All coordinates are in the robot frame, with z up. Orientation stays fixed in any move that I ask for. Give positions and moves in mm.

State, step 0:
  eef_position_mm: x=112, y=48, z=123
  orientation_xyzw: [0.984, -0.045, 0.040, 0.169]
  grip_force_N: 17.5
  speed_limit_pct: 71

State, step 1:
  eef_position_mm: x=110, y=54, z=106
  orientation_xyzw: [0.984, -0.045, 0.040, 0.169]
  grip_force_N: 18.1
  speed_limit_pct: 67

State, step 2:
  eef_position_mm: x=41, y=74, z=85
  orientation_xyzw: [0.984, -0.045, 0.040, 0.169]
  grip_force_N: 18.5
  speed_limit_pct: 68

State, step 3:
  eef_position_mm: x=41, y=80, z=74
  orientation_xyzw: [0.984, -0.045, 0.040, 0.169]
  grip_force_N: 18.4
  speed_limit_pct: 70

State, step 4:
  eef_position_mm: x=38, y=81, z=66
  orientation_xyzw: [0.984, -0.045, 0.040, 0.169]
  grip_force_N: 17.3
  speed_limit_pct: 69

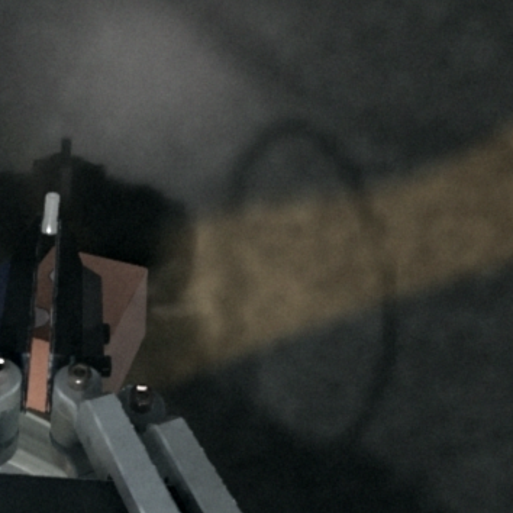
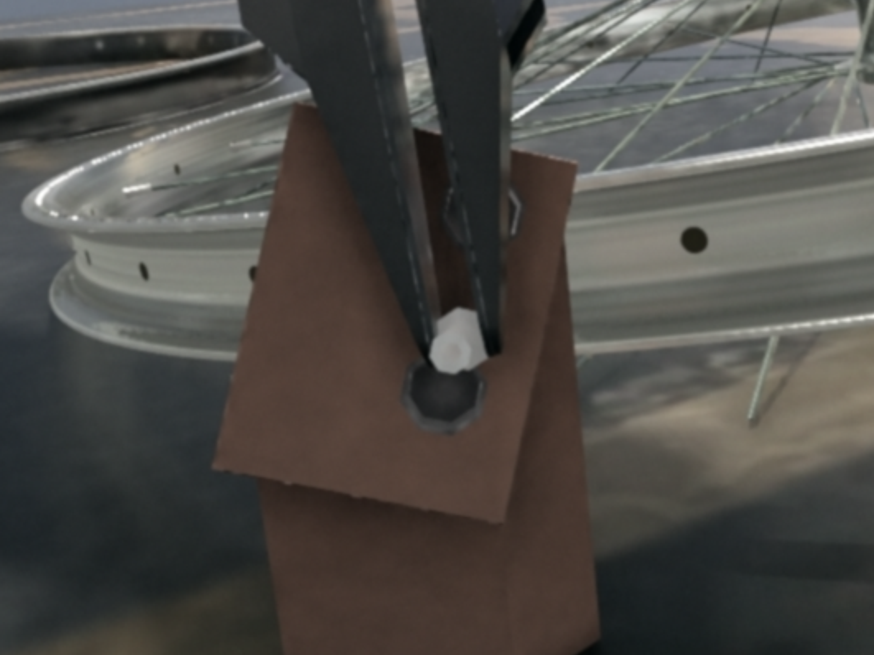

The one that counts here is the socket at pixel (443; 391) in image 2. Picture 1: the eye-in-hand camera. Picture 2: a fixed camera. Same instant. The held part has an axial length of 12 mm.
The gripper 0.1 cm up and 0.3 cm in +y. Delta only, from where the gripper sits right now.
x=0, y=3, z=1
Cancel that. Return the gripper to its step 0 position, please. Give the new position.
x=112, y=48, z=123
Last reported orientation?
[0.984, -0.045, 0.040, 0.169]
